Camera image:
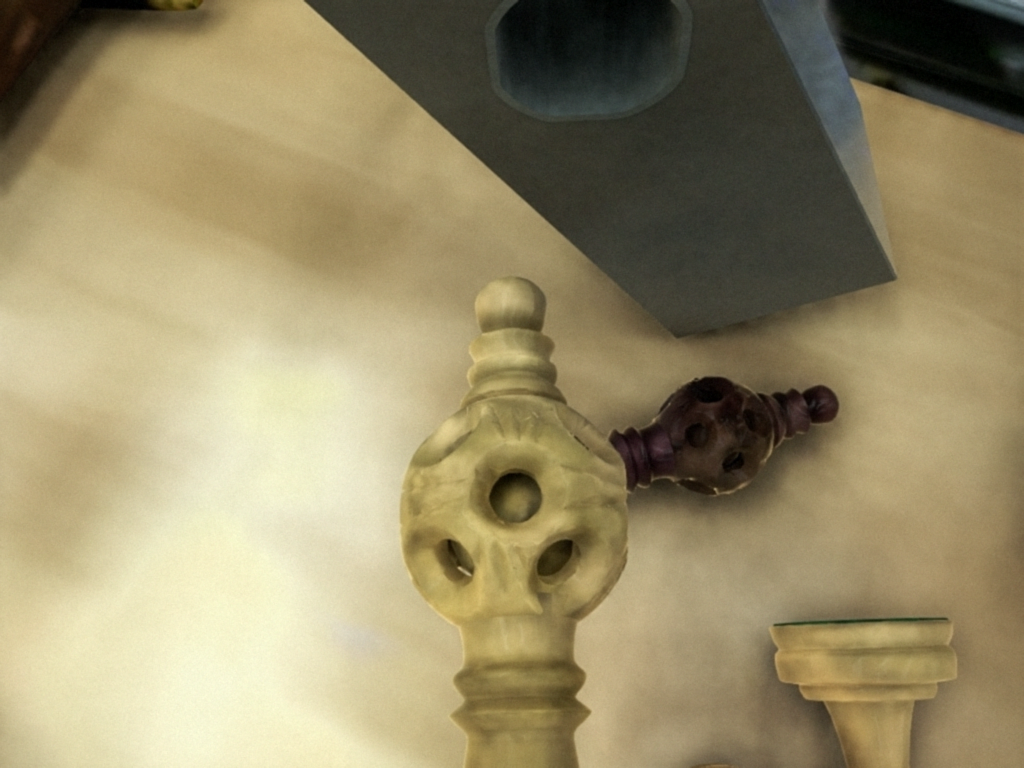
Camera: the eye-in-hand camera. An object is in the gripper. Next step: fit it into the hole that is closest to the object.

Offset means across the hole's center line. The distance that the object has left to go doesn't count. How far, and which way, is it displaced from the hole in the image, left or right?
10 mm left
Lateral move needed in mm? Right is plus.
10 mm
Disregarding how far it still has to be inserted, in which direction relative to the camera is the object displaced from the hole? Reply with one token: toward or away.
toward
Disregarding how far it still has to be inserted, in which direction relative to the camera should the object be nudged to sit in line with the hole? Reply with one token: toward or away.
away
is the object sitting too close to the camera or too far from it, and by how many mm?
too close to the camera, 3 mm
